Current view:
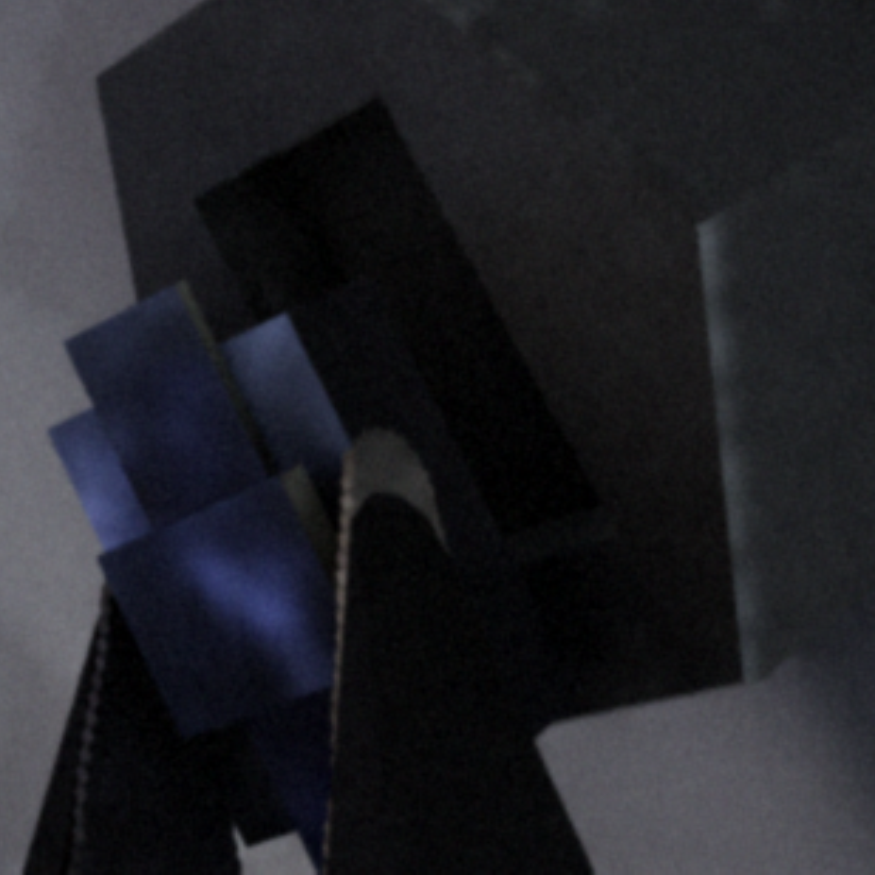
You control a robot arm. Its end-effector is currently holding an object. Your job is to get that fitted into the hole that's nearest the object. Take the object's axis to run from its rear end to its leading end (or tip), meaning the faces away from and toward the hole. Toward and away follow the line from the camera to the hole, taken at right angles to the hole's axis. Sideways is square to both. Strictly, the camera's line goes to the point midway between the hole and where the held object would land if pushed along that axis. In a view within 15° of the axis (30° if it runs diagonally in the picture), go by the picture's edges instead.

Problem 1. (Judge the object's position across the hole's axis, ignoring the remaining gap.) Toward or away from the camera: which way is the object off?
Away from the camera

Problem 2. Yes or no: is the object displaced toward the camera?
No

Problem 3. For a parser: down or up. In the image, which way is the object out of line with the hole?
down

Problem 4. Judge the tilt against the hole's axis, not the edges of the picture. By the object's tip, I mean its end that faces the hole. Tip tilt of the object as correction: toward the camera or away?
As correction, the tip should be tilted 17.9° toward the camera.
